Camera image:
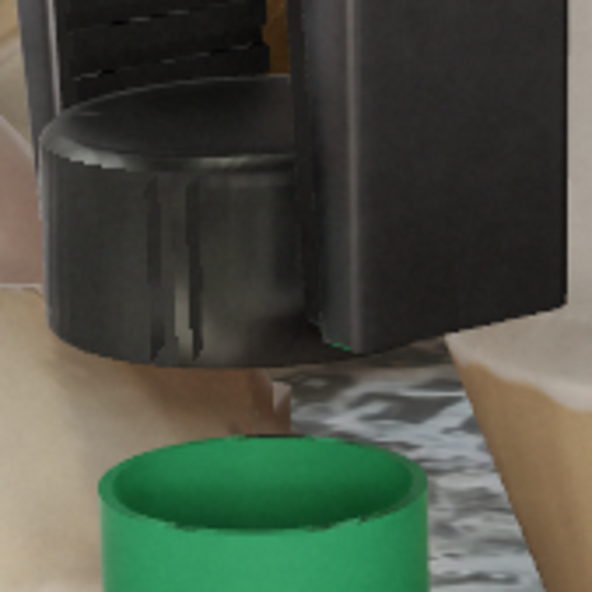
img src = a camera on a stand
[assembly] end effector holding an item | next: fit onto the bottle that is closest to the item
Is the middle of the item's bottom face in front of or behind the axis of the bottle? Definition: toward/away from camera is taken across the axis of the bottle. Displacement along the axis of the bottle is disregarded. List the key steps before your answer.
Lower end at (252, 312), bottle at (261, 482)
Gap along the axis ≈ 13.7 mm
Pushed straight on, it lands at (257, 463)
Its miss has a component of 19.0 px away from the viewer
Scale that way ≈ 3.52 px/mm
Offset = 19.0 / 3.52 = 5.4 mm
Answer: behind

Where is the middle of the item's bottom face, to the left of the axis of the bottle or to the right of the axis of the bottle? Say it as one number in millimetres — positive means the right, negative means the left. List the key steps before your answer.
Lower end at (252, 312), bottle at (261, 482)
Gap along the axis ≈ 13.7 mm
Pushed straight on, it lands at (257, 463)
Its miss has a component of 3.2 px to the left
Scale that way ≈ 11.69 px/mm
Offset = 3.2 / 11.69 = 0.3 mm
Answer: -0.3

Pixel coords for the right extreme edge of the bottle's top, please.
(429, 478)

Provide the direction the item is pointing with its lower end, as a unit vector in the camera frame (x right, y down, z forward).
[0.08, 0.96, 0.25]
